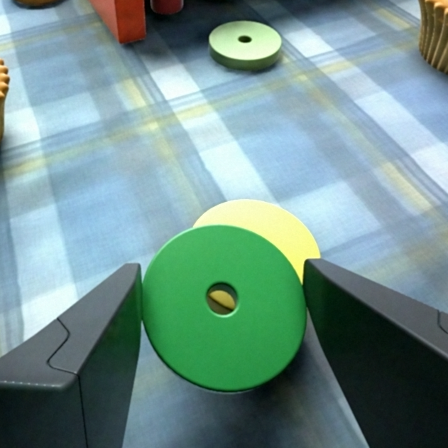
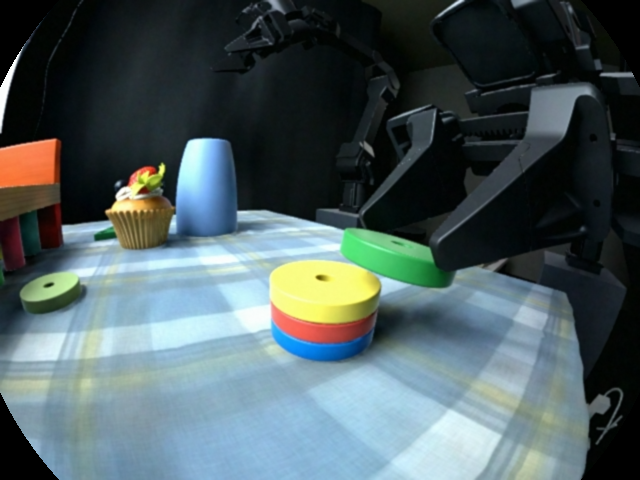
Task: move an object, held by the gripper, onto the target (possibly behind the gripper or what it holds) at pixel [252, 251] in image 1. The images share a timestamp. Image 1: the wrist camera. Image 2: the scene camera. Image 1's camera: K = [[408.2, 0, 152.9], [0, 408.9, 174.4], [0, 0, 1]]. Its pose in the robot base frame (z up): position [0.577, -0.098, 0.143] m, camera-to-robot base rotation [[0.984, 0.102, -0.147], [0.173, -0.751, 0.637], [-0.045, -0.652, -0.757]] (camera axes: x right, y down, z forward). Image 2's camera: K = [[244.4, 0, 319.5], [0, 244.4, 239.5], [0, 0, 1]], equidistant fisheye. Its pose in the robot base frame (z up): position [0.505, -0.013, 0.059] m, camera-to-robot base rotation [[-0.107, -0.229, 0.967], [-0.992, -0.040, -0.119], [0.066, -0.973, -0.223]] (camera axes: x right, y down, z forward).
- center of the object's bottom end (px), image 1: (219, 305)
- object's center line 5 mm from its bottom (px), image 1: (221, 301)
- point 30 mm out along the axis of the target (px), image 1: (268, 195)
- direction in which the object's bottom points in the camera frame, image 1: [0.06, 0.51, 0.86]
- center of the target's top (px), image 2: (326, 277)
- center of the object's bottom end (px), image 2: (396, 265)
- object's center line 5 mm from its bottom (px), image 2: (400, 251)
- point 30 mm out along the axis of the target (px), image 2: (332, 198)
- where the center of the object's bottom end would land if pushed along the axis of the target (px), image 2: (392, 287)
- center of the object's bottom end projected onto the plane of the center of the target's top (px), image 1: (217, 318)

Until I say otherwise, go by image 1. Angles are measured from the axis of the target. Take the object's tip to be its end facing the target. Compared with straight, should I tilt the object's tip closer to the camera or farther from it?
Closer to the camera.

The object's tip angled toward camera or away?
away

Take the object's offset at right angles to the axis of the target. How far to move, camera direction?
25.0 mm away from the camera.

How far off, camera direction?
25.0 mm too close to the camera.

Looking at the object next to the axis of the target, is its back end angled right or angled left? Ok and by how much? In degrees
3 deg right

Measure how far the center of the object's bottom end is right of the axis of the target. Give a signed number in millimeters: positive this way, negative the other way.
-5.7

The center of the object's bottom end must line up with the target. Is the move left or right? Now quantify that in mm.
5.7 mm right

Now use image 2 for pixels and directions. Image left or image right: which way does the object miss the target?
Image right
